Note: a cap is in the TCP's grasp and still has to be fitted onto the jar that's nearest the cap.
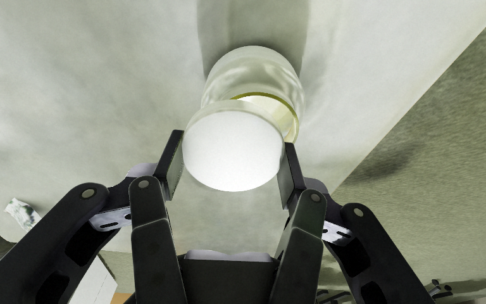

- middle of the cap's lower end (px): (233, 145)
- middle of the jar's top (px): (254, 134)
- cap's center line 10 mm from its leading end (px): (233, 154)
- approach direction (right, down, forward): [0.00, -0.67, 0.74]
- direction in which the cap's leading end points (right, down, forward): [-0.01, -0.61, 0.79]
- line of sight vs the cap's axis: 36°
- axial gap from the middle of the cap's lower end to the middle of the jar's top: 6 mm
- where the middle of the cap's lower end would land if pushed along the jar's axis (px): (234, 139)
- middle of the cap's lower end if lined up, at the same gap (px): (254, 139)
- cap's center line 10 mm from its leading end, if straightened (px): (233, 155)

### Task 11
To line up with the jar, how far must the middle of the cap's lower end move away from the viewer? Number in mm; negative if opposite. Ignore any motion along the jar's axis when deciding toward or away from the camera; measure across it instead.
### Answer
-4

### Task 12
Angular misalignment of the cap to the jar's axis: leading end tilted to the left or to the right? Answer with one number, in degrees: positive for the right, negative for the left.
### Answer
-1

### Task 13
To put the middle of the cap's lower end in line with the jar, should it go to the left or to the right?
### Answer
right

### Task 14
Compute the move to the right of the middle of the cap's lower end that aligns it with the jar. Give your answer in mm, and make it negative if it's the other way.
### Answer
14

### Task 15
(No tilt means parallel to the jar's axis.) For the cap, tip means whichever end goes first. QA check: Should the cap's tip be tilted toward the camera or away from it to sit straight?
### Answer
The tip should be tilted 4° toward the camera.

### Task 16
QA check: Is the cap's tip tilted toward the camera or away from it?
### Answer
The tip is tilted 4° away from the camera.
